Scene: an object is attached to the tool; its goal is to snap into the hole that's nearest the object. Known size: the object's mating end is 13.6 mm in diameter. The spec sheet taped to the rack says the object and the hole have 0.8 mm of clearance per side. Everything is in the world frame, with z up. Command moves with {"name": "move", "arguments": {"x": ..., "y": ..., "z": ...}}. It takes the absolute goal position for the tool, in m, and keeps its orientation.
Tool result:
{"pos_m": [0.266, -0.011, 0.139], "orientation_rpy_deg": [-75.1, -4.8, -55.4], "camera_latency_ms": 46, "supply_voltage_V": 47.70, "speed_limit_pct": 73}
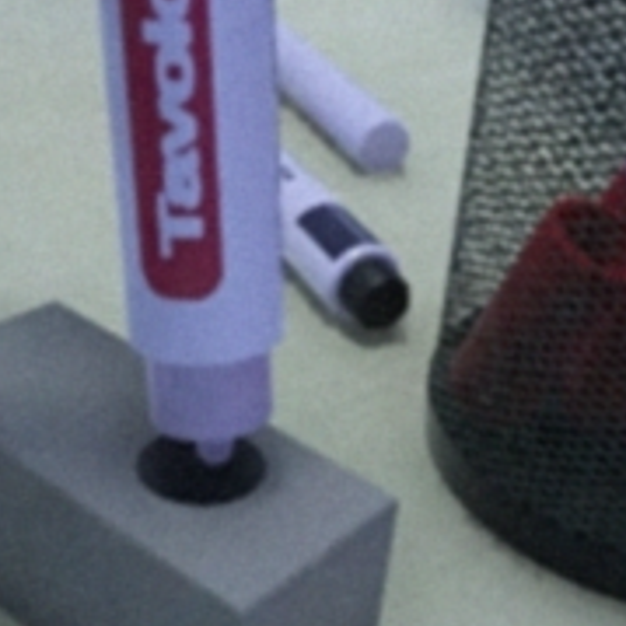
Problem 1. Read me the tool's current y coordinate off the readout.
-0.011 m
